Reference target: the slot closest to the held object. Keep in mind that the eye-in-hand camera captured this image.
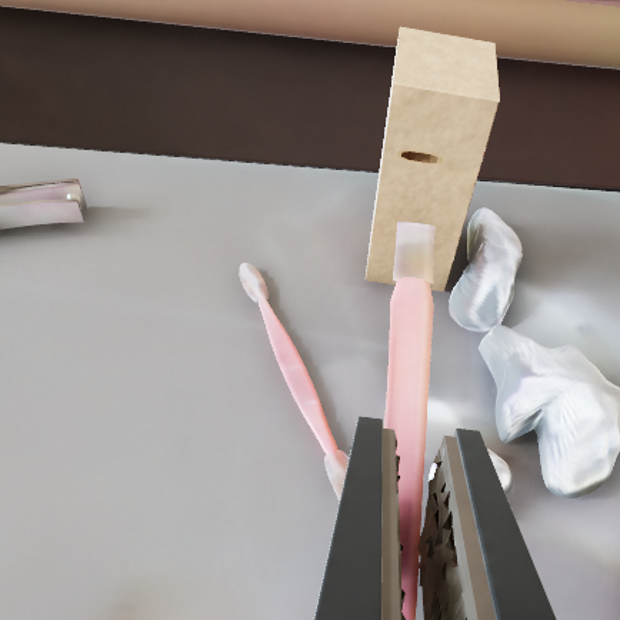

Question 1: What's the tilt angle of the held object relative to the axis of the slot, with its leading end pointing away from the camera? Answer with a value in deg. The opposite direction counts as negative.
-15

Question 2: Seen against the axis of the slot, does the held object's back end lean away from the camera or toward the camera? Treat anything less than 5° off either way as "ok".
away

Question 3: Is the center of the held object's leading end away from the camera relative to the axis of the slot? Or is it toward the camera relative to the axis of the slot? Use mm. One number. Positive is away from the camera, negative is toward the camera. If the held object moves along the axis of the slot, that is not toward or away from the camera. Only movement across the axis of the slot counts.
-3.1

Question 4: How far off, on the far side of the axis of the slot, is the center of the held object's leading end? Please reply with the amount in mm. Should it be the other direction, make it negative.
-3.1

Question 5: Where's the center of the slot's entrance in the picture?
[420, 157]

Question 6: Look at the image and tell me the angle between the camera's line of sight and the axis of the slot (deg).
32°

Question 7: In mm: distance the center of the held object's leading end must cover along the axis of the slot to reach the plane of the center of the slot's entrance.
31.4 mm

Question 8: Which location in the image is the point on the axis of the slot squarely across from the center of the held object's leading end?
[415, 236]

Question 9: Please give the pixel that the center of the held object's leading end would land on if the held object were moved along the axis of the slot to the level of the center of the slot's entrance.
[420, 146]

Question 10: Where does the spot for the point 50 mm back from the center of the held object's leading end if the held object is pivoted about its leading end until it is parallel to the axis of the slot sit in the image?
[405, 409]
